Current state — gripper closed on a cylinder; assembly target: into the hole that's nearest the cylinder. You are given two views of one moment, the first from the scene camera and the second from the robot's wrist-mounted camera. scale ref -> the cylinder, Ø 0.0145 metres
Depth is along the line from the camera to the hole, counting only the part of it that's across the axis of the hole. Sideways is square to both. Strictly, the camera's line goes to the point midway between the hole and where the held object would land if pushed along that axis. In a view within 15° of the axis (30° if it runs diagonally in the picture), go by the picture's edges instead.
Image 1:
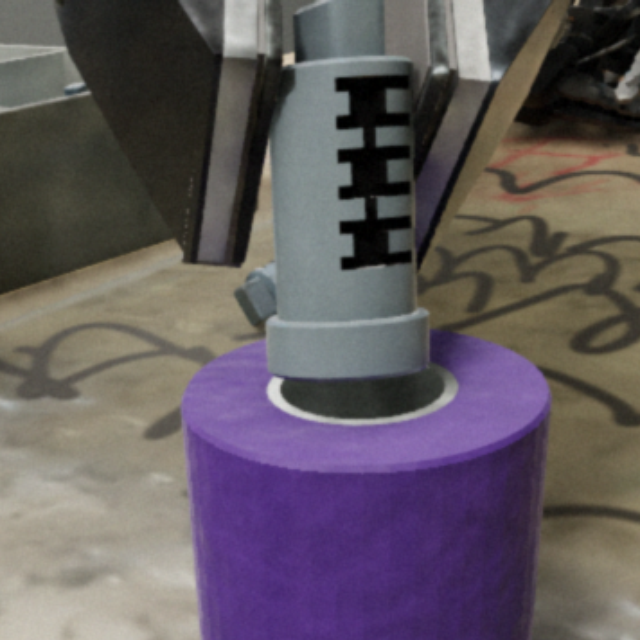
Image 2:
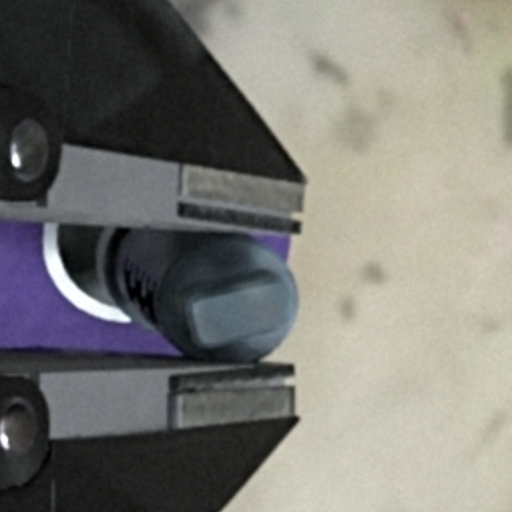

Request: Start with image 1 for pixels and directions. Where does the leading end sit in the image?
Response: [347, 369]
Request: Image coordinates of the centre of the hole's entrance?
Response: [361, 386]
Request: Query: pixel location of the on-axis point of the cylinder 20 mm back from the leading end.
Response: [340, 139]
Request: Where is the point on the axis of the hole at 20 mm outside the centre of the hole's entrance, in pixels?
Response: [360, 170]
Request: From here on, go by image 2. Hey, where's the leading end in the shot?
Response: [173, 259]
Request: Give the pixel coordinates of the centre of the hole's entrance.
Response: [135, 237]
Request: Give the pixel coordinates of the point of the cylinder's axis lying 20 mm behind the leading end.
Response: [215, 292]
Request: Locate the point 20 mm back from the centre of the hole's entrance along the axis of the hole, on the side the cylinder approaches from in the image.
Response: [222, 273]
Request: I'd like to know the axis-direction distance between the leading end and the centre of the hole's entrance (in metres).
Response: 0.0029
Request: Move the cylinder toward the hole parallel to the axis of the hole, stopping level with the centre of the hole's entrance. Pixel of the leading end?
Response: [161, 254]
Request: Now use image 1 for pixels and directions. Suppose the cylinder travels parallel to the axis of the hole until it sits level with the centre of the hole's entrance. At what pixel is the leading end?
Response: [348, 399]
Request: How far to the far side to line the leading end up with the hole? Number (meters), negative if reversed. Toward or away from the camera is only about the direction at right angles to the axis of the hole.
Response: 0.0031
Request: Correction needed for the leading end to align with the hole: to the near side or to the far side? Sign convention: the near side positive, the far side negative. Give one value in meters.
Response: -0.0031
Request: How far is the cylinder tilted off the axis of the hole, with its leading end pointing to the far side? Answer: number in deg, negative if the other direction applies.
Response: -13
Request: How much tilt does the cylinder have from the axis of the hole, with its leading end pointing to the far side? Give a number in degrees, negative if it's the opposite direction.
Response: -13
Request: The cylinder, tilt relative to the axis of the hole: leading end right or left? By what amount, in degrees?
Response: 1° right
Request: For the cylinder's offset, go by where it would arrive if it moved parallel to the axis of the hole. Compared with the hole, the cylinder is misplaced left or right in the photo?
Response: Left
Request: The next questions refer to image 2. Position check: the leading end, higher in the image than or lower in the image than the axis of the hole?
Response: Lower
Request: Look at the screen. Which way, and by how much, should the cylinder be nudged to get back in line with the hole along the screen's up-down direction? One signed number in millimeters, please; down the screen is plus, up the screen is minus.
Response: -0.6 mm
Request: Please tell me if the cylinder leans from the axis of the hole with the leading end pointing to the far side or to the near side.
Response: Far side
